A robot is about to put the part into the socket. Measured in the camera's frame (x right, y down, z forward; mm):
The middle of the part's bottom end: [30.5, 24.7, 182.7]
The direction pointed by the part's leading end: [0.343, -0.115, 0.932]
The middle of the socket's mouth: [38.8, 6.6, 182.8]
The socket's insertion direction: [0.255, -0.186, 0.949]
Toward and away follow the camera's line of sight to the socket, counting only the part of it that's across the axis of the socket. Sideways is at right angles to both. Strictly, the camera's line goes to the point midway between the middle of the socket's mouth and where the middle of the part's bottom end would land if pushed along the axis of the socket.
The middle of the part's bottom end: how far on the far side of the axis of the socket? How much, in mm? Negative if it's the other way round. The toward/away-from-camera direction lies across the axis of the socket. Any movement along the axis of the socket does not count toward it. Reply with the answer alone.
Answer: +18.9
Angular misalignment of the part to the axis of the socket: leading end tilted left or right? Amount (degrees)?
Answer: 6° right
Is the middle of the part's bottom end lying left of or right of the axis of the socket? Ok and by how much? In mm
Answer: 3.0 mm left
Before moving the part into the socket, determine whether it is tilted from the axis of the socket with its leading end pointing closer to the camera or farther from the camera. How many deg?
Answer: 3° farther
